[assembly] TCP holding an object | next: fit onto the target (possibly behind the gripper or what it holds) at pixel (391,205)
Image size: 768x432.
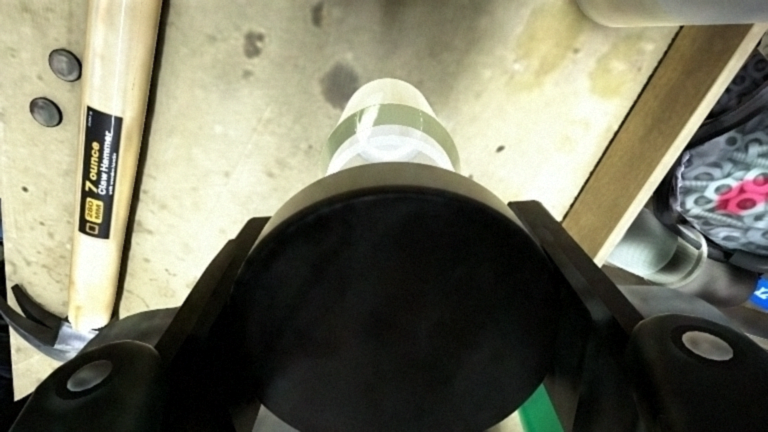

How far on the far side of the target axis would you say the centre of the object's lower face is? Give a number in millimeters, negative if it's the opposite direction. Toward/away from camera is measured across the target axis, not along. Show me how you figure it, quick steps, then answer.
Leading end at x=393, y=299, target at x=391, y=205
Gap along the axis ≈ 44.9 mm
Pushed straight on, it lands at x=389, y=196
Its miss has a component of 8.8 px to the near side
Scale that way ≈ 3.24 px/mm
Offset = 8.8 / 3.24 = 2.7 mm
Answer: -2.7
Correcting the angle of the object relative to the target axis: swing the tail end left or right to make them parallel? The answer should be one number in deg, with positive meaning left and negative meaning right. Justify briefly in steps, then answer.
Leading end at x=393, y=299
10 mm back along its center line: x=395, y=340
If it were straight, that would be at x=394, y=341
The difference has a component of 1.0 px right
At about 6.63 px/mm, that's 1.0 / 6.63 = 0.2 mm
Its tail end leans asin(0.2 / 10) = 1° that way, so its leading end points left
Answer: 1
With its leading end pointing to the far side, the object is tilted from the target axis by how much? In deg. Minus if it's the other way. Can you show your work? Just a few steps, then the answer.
If it were straight, the object would be seen about 39° from end-on
It's seen about 37° from end-on
Its tail end leans 39 - 37 = 2° to the near side, so its leading end points to the far side
Answer: 2
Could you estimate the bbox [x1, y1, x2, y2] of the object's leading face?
[248, 161, 536, 400]
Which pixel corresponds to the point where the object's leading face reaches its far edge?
x=397, y=400
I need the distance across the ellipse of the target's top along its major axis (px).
143 px
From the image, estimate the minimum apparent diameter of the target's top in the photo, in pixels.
129 px
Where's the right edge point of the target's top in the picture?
x=463, y=202
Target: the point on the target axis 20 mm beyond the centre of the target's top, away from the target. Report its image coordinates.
x=392, y=241
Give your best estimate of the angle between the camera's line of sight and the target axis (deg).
25°
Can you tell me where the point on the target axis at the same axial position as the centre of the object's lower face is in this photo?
x=395, y=311
